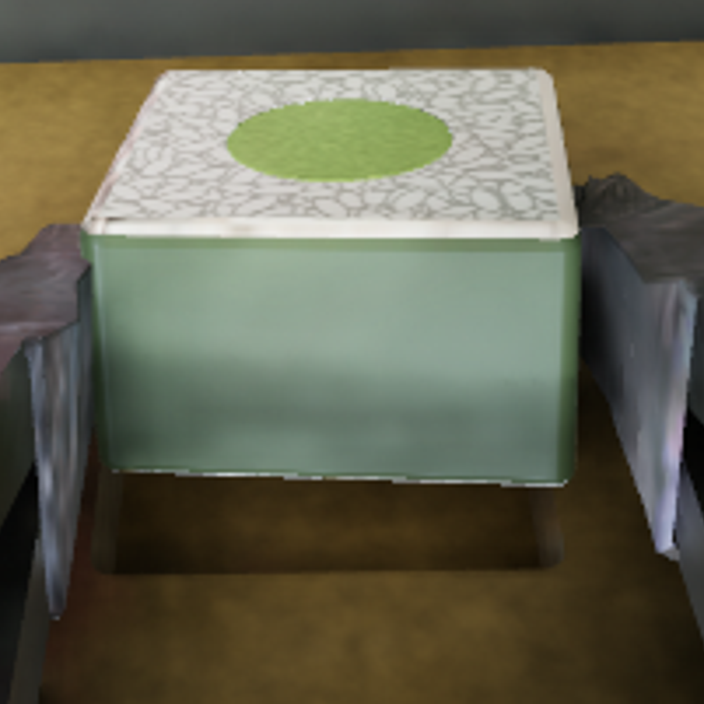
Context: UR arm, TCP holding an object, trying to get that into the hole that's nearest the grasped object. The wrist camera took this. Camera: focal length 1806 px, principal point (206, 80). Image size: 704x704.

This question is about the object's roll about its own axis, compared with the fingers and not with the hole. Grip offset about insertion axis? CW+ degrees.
+6.7°
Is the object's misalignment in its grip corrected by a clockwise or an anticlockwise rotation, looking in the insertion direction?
Anticlockwise
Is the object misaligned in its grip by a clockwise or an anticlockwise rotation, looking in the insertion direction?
Clockwise
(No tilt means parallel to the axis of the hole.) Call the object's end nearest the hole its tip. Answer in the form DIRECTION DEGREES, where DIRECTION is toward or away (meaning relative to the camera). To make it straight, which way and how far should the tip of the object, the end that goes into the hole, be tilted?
away 11.6
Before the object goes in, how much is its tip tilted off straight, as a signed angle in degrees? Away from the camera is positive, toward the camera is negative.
-11.6°
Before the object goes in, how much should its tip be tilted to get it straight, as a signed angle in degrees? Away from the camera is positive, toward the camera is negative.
+11.6°
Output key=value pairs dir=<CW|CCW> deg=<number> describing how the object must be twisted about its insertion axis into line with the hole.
dir=CCW deg=5.2
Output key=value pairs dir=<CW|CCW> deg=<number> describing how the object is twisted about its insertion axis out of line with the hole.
dir=CW deg=5.2
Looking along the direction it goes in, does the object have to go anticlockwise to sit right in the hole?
Yes
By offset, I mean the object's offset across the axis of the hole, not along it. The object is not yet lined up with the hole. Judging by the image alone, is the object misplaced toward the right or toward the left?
Toward the right
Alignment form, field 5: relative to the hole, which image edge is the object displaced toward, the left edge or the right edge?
Right edge
